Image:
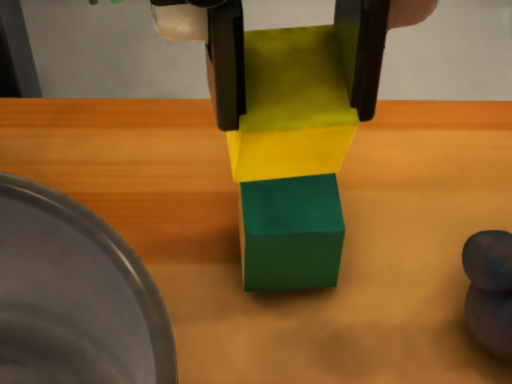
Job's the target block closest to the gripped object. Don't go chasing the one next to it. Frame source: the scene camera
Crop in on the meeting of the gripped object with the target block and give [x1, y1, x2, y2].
[130, 0, 430, 300]
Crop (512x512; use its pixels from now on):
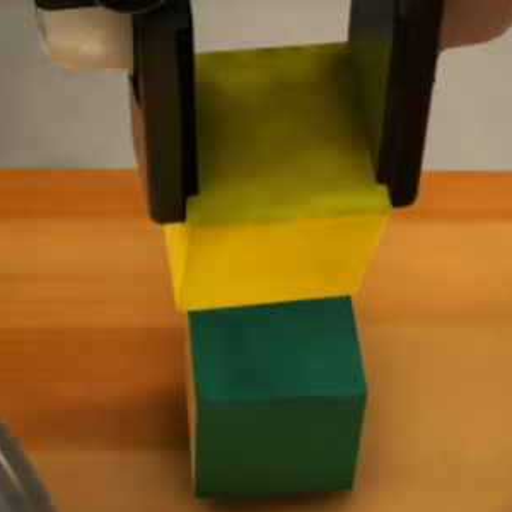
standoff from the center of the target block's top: 26 mm
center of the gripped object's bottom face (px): [252, 223]
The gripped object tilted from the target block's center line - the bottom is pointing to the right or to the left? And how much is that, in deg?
left, 5.6°
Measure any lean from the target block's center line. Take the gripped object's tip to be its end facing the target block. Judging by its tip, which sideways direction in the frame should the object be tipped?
Right
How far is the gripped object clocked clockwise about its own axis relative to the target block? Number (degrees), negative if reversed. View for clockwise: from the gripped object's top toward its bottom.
-5.3
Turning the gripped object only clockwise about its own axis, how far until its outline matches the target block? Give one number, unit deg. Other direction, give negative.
+5.3
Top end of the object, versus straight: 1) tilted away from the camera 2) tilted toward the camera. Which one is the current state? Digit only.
2
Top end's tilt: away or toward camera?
toward
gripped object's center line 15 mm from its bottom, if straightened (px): [256, 155]
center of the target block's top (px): [273, 331]
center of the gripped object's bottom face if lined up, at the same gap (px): [281, 227]
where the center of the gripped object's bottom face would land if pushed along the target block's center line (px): [247, 328]
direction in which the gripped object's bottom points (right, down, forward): [-0.09, 0.39, 0.91]
